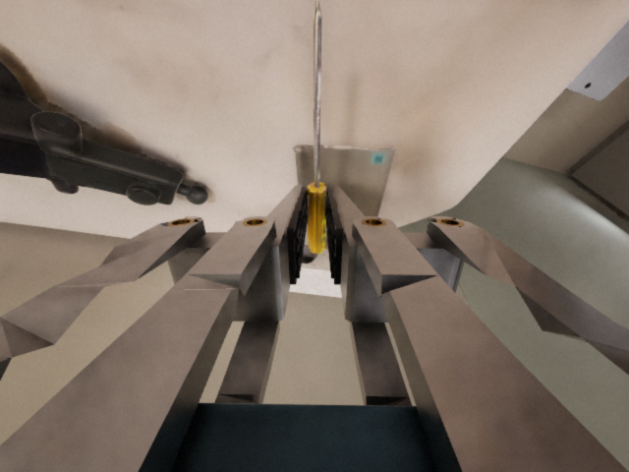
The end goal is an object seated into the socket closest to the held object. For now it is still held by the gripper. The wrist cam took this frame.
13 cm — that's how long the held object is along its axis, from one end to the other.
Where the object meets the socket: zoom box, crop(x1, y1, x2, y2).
crop(280, 190, 380, 290)
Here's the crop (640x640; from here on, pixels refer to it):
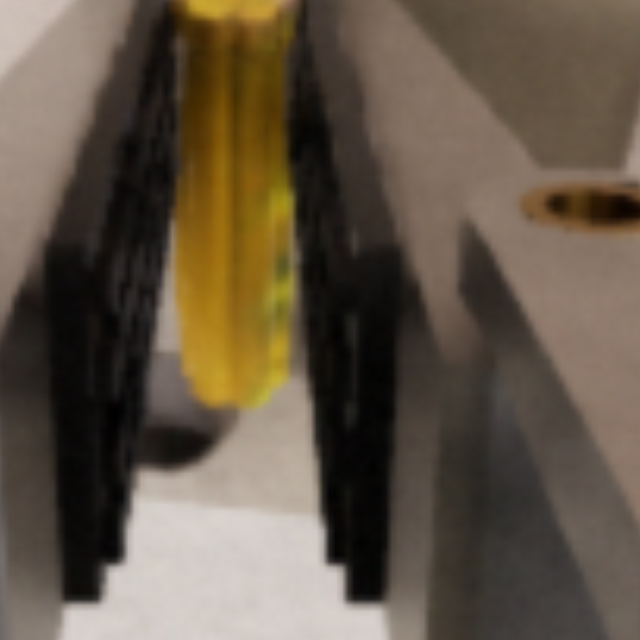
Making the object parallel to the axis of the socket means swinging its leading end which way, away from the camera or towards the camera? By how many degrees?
towards, 1 deg
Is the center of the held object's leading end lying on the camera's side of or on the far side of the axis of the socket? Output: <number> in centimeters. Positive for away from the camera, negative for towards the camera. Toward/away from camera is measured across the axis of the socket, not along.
0.1
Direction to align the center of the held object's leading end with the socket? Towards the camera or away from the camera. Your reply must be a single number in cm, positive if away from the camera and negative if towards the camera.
-0.1
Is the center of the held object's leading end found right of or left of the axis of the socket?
right
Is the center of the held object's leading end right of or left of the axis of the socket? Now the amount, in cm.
right, 0.9 cm
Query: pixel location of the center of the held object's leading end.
[235, 377]
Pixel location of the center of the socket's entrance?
[158, 407]
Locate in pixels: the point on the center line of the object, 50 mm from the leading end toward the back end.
[234, 46]
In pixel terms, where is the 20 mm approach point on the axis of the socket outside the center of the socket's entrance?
[151, 295]
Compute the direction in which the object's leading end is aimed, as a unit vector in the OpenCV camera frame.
[0.01, 0.66, 0.75]
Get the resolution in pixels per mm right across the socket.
8.3
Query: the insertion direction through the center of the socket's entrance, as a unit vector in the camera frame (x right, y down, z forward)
[0.01, 0.68, 0.74]
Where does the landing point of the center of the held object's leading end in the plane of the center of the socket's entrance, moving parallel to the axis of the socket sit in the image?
[235, 397]
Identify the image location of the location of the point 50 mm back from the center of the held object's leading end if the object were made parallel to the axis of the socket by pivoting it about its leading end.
[236, 38]
